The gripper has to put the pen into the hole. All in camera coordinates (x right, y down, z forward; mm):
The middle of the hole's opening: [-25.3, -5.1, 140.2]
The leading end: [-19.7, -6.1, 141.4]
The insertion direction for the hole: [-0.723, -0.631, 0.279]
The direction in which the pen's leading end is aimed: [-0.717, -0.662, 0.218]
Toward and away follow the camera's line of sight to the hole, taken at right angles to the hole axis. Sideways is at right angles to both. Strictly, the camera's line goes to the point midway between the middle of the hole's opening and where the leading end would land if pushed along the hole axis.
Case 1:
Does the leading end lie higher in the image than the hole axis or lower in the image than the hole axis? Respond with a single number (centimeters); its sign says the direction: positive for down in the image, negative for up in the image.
-0.46
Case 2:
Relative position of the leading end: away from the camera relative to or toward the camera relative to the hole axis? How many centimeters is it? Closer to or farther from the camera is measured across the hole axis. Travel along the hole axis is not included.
away, 0.18 cm
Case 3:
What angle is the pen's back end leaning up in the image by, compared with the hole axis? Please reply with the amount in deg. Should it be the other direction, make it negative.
-1
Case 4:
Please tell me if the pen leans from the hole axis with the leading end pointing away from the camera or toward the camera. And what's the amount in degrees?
toward, 4°
